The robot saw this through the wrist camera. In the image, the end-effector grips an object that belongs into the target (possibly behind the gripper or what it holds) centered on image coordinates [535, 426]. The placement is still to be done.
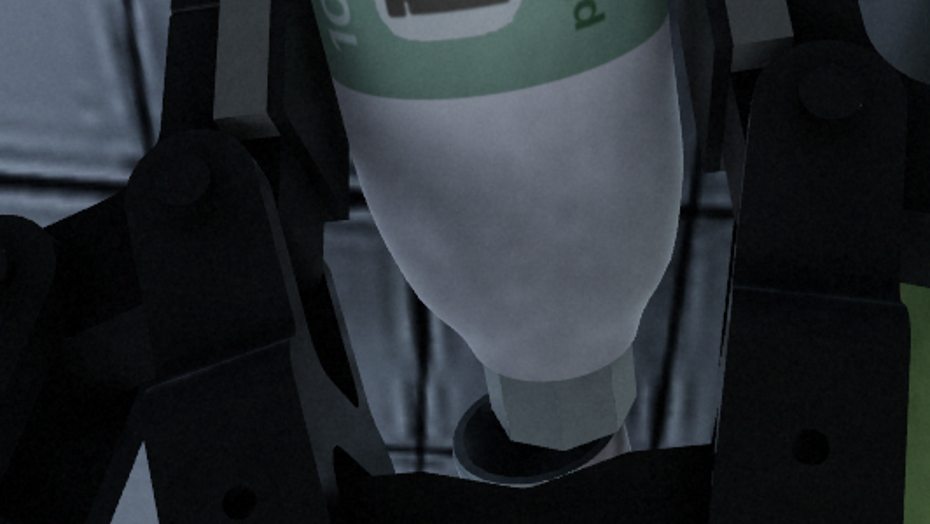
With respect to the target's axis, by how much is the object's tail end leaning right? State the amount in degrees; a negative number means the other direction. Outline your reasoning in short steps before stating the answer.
Leading end at (563, 402)
50 mm back along its center line: (506, 60)
If it were straight, that would be at (466, 65)
The difference has a component of 38.3 px right
At about 8.8 px/mm, that's 38.3 / 8.8 = 4.4 mm
Its tail end leans asin(4.4 / 50) = 5° that way, so its leading end points left
So: +5
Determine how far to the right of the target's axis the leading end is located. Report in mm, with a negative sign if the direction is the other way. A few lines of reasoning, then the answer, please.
Leading end at (563, 402), target at (535, 426)
Gap along the axis ≈ 5.1 mm
Pushed straight in, it lands at (571, 430)
Its miss has a component of 33.8 px right
Scale that way ≈ 7.04 px/mm
Offset = 33.8 / 7.04 = 4.8 mm
So: +4.8
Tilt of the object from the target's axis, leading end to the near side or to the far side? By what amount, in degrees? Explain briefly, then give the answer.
Leading end at (563, 402)
50 mm back along its center line: (506, 60)
If it were straight, that would be at (466, 65)
The difference has a component of 5.2 px to the near side
At about 2.83 px/mm, that's 5.2 / 2.83 = 1.8 mm
Its tail end leans asin(1.8 / 50) = 2° that way, so its leading end points to the far side
So: far side, 2 deg
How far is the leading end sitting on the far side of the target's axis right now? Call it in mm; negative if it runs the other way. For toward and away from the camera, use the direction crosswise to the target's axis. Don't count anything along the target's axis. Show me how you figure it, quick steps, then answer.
Leading end at (563, 402), target at (535, 426)
Gap along the axis ≈ 5.1 mm
Pushed straight in, it lands at (571, 430)
Its miss has a component of 14.3 px to the near side
Scale that way ≈ 4.37 px/mm
Offset = 14.3 / 4.37 = 3.3 mm
So: -3.3
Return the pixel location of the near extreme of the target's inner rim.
(548, 473)
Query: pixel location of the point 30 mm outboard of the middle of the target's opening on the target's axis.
(480, 249)
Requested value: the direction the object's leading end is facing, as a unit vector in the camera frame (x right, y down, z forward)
[0.18, 0.83, 0.54]
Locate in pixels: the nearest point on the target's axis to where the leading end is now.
(526, 398)
